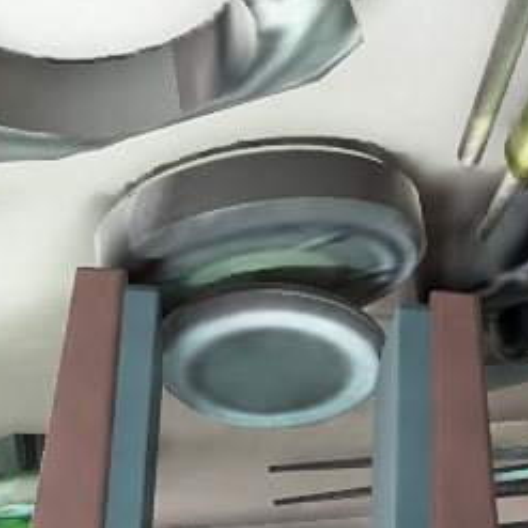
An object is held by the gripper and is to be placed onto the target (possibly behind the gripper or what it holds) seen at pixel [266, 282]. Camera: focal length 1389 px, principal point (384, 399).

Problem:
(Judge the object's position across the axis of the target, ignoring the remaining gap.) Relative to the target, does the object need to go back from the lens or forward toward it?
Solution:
Forward toward the lens, 6.6 mm.
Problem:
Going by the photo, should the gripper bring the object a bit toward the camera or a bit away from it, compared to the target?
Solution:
A bit toward the camera, 6.6 mm.
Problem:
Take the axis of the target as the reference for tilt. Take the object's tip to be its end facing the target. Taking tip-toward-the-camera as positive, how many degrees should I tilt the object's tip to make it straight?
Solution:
17 degrees
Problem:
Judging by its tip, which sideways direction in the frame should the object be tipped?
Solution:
Left
